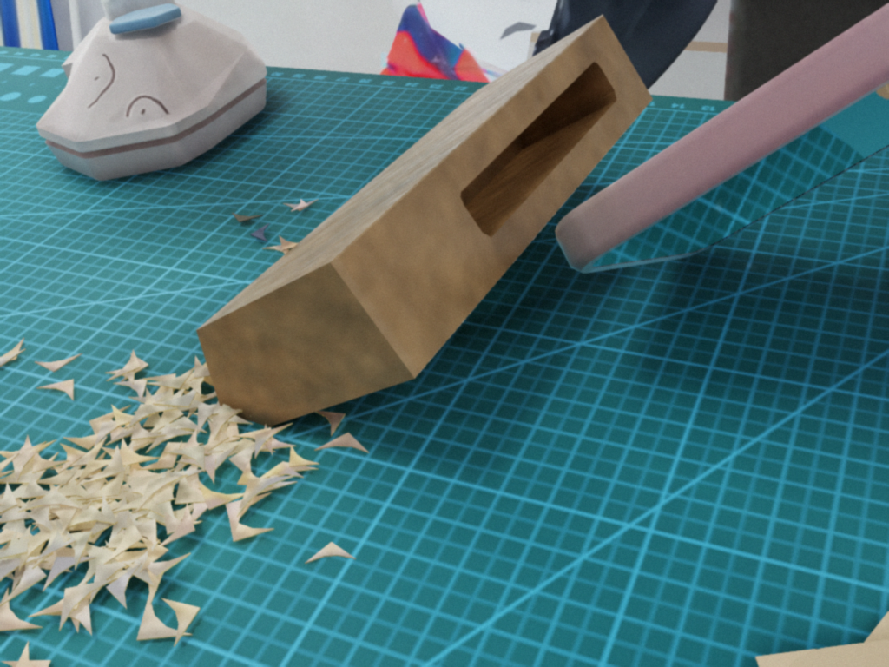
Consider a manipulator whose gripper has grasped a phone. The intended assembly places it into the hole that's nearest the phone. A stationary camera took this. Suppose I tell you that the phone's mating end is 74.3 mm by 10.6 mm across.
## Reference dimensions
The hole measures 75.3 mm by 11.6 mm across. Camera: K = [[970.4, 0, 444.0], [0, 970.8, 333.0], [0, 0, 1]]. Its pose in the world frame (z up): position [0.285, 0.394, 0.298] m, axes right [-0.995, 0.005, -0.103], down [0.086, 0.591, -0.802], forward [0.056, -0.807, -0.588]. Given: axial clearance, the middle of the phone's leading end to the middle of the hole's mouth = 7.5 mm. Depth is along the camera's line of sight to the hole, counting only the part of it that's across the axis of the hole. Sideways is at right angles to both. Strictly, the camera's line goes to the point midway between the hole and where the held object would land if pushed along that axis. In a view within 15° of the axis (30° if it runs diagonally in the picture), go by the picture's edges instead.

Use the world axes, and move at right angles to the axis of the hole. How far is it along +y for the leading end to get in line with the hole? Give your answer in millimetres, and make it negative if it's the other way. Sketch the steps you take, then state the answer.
Move down in the image ≈ -29.9 mm, along [-0.33, 0.48, -0.81]
Move farther from the camera ≈ 0.1 mm, along [-0.60, -0.77, -0.22]
y: -29.9 × 0.48 + 0.1 × -0.77 = -14.4 mm
So: -14.4
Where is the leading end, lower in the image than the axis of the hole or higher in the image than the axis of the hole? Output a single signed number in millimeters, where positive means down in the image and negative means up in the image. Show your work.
Leading end at (623, 247), hole at (547, 140)
Gap along the axis ≈ 7.5 mm
Pushed straight in, it lands at (598, 257)
Its miss has a component of 127.3 px down in the image
Scale that way ≈ 4.25 px/mm
Offset = 127.3 / 4.25 = 30.0 mm
So: 30.0
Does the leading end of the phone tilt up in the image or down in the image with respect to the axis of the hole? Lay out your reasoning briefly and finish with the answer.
Leading end at (623, 247)
50 mm back along its center line: (822, 128)
If it were straight, that would be at (828, 168)
The difference has a component of 37.4 px up in the image
At about 5.03 px/mm, that's 37.4 / 5.03 = 7.4 mm
Its rear end leans asin(7.4 / 50) = 9° that way, so its leading end points down in the image
So: Down
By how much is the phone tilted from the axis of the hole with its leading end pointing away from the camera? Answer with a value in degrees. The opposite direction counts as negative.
-9
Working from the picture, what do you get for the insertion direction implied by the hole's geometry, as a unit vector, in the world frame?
[0.73, -0.42, -0.54]
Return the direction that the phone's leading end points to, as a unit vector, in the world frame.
[0.76, -0.21, -0.61]
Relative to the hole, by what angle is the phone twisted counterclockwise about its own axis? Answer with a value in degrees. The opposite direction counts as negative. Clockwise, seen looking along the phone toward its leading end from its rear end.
-25
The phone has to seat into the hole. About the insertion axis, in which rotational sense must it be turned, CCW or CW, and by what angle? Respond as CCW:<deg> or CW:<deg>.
CCW:25
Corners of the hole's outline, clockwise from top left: (457, 195), (595, 59), (618, 97), (488, 241)
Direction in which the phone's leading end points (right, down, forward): [-0.70, 0.43, 0.57]
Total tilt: 13°
